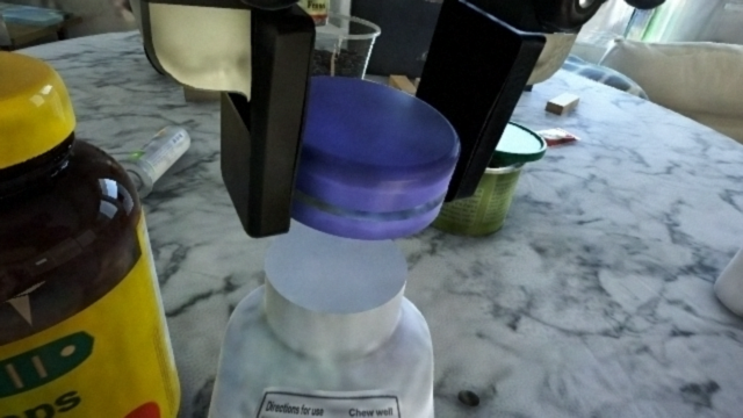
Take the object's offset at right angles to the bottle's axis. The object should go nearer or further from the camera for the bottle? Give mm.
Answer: Further, 1.3 mm.

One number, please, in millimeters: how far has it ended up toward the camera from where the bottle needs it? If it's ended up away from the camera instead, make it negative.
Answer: +1.3 mm

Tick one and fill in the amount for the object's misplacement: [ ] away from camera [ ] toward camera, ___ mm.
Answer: Toward camera, 1.3 mm

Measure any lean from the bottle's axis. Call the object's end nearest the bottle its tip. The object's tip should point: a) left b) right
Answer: b

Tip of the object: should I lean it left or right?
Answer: Right.

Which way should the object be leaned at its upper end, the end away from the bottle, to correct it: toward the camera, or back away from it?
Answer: Back away from it

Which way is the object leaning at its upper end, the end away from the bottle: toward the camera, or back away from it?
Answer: Toward the camera

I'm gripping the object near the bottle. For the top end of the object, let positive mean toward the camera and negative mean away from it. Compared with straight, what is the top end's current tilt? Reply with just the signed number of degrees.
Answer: 4

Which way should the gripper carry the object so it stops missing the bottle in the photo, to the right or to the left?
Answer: It should carry it to the left.

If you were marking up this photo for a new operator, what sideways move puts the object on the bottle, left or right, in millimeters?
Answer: Left, 1.3 mm
